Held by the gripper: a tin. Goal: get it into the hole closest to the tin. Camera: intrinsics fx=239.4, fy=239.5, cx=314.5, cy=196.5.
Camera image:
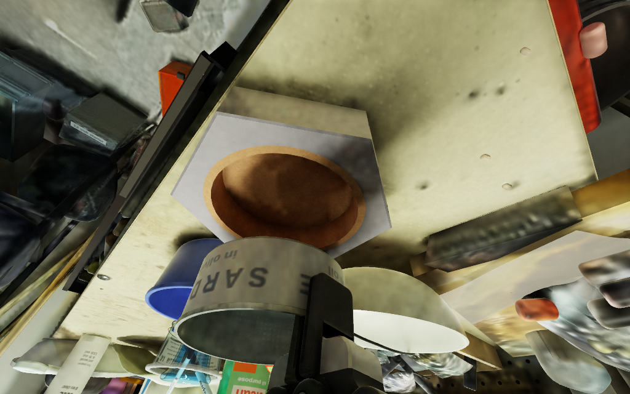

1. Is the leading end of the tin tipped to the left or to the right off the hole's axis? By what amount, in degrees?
1 degree left

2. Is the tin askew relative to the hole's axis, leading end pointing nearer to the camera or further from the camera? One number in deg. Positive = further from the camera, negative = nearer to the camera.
3

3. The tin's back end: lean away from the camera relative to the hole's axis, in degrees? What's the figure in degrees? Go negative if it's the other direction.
-3

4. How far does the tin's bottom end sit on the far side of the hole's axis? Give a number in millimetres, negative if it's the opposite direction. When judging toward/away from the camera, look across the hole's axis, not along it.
29.7

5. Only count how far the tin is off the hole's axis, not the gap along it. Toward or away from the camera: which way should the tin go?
Toward the camera

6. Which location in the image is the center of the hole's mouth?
(285,212)

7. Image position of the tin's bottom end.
(275,277)

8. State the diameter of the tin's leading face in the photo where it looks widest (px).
140

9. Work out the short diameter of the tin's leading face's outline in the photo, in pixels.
69

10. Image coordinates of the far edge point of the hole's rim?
(278,249)

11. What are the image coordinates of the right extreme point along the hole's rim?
(354,224)

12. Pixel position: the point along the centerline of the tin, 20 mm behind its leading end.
(269,311)

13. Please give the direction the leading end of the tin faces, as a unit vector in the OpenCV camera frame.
[0.02, -0.68, 0.73]

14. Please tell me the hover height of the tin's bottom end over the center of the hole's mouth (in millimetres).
25.7

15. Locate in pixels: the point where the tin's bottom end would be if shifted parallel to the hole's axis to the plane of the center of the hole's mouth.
(281,240)

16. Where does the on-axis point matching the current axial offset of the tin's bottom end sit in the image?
(278,251)
